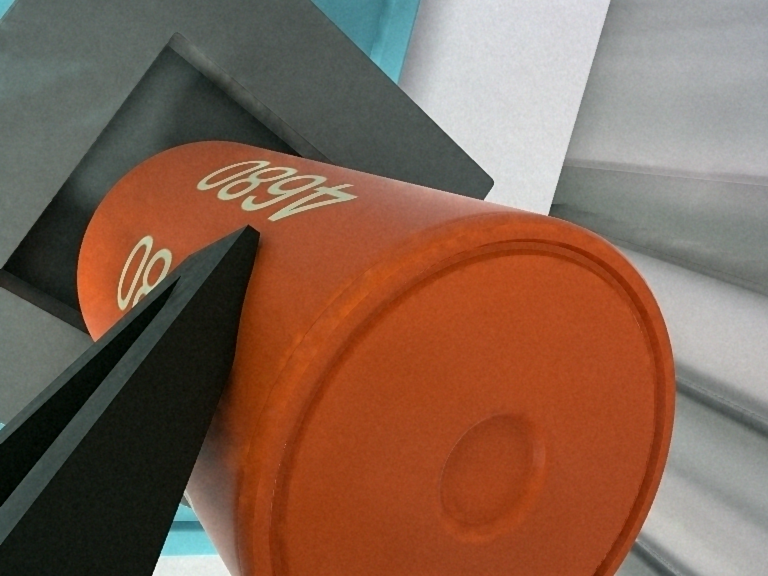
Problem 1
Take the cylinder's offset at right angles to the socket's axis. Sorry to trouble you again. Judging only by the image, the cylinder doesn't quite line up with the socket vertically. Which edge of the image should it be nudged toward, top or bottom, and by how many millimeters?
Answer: Top, 5.7 mm
